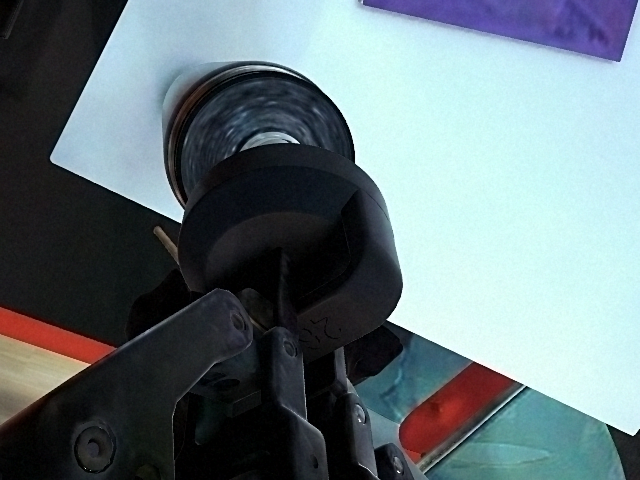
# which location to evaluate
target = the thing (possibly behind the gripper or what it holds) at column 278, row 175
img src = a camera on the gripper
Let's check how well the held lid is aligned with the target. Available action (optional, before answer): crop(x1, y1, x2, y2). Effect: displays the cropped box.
crop(120, 110, 420, 410)
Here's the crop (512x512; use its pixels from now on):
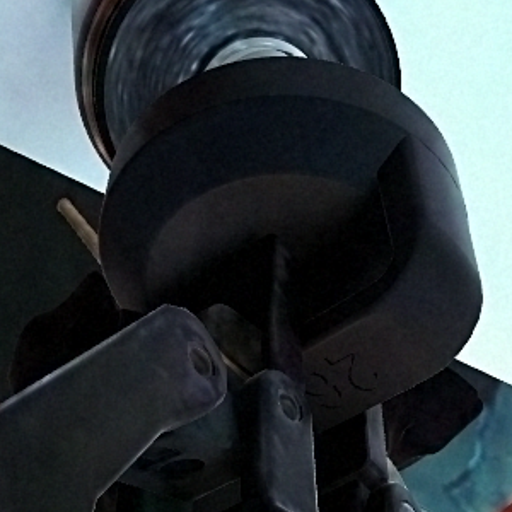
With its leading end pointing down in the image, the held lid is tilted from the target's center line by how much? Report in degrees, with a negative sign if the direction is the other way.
-20
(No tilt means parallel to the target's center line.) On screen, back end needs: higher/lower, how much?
Higher, 20°
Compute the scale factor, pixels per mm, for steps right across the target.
4.3
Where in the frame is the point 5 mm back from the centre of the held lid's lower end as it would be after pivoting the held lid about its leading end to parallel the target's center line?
(291, 218)
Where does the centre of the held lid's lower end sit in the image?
(285, 211)
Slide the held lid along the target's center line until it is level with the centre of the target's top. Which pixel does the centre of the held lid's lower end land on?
(268, 188)
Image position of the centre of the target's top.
(270, 112)
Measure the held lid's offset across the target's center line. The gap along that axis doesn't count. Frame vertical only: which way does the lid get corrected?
Toward the top
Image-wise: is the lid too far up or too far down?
Too far down
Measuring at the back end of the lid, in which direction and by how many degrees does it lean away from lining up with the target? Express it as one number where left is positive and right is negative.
+12°
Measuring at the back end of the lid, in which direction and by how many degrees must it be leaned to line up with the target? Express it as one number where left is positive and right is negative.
-12°
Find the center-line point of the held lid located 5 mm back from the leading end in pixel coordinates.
(286, 225)
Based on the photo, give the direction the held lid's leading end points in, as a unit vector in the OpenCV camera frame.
[-0.05, -0.62, 0.78]
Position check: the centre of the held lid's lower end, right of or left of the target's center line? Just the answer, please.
Left
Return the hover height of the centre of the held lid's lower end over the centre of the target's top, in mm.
18.2
